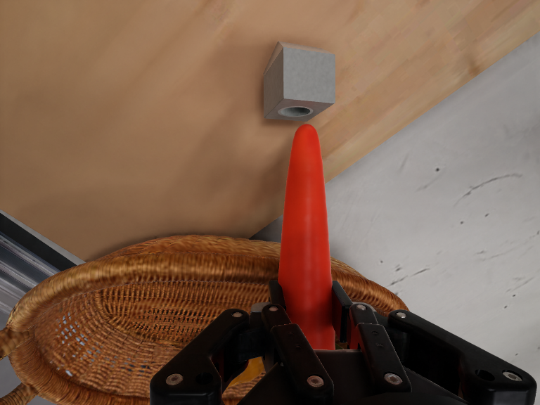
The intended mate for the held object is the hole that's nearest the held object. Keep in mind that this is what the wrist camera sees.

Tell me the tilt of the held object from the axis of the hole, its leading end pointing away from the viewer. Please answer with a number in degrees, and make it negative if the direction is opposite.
-1
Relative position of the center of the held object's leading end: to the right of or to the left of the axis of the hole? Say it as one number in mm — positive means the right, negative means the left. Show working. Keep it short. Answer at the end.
Leading end at (306, 124), hole at (295, 111)
Gap along the axis ≈ 8.5 mm
Pushed straight in, it lands at (306, 110)
Its miss has a component of 10.6 px to the right
Scale that way ≈ 1.56 px/mm
Offset = 10.6 / 1.56 = 6.8 mm
Answer: 6.8
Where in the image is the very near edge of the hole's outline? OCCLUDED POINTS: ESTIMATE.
(295, 107)
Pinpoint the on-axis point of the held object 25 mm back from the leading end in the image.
(306, 163)
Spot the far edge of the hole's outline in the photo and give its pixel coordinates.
(295, 116)
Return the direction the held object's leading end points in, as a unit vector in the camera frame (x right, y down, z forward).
[-0.02, -1.00, -0.02]
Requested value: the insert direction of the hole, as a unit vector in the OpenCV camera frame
[-0.01, -1.00, 0.00]
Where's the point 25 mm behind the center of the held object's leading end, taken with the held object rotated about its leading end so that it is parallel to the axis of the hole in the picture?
(306, 163)
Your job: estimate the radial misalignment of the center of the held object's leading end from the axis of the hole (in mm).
6.9 mm
